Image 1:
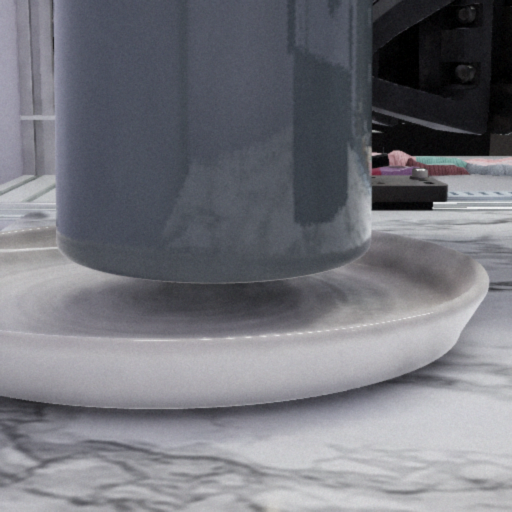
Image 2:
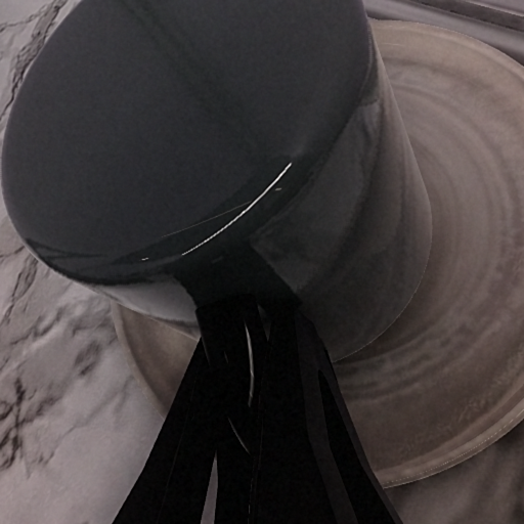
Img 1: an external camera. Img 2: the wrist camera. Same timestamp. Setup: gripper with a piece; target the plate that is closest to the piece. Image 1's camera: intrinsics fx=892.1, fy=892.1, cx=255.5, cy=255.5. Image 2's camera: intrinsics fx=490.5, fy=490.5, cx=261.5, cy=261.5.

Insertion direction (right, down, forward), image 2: [0.35, 0.31, 0.88]
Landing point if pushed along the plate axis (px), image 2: (298, 243)
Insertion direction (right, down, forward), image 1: [0.00, 0.98, 0.18]
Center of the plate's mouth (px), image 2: (314, 221)
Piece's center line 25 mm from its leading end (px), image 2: (267, 208)
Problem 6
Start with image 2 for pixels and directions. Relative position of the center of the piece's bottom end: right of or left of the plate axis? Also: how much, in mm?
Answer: 6.5 mm left
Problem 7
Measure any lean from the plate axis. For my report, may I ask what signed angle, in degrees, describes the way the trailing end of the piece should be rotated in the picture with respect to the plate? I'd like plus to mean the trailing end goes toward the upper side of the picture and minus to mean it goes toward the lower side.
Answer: -2°
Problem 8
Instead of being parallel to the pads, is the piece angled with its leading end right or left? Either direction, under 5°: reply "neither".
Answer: neither
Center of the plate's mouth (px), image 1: (182, 259)
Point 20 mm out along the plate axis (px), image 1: (181, 195)
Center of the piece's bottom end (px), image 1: (214, 241)
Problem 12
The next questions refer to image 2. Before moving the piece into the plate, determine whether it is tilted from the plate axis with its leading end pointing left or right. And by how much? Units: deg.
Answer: 3° right
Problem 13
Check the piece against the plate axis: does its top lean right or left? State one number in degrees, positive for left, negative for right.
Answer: +3
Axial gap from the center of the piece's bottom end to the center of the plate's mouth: 5.7 mm
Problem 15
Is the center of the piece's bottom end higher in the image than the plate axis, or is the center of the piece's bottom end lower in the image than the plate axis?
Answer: Lower
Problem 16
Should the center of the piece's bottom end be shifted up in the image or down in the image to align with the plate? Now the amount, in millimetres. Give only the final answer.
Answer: 7.9 mm up
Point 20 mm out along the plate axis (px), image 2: (299, 199)
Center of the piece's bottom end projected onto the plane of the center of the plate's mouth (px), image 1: (215, 259)
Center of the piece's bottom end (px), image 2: (294, 238)
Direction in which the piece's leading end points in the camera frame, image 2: [0.40, 0.34, 0.85]
